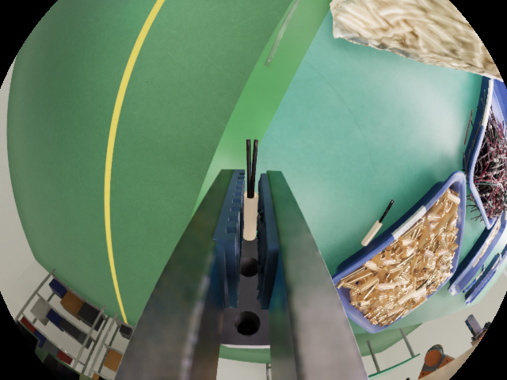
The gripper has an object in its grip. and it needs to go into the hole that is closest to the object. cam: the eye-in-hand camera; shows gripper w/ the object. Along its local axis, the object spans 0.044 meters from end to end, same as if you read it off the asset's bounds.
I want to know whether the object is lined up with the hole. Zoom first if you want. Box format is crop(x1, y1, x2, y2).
crop(190, 180, 320, 310)
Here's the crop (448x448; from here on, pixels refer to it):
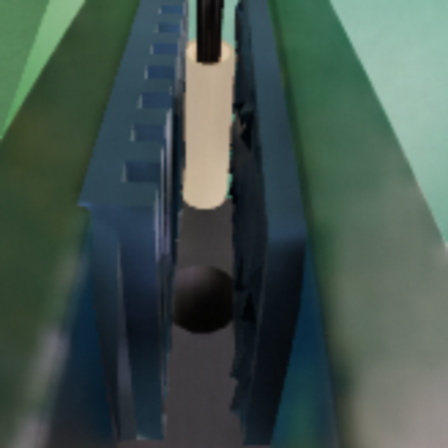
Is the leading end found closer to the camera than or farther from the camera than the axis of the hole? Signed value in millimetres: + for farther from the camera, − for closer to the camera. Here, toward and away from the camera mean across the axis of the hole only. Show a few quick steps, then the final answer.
Leading end at (204, 198), hole at (201, 298)
Gap along the axis ≈ 20.1 mm
Pushed straight in, it lands at (202, 273)
Its miss has a component of 25.2 px farther from the camera
Scale that way ≈ 5.72 px/mm
Offset = 25.2 / 5.72 = 4.4 mm
So: 4.4
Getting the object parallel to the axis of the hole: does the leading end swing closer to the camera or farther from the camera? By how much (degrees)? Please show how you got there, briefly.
If it were straight, the object would be seen about 35° from end-on
It's seen about 42° from end-on
Its tail end leans 42 - 35 = 7° farther from the camera, so its leading end points closer to the camera
So: 7 degrees farther
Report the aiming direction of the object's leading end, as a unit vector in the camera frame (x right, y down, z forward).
[-0.03, 0.84, 0.54]
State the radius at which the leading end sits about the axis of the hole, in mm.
4.4
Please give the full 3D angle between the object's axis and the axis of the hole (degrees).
7
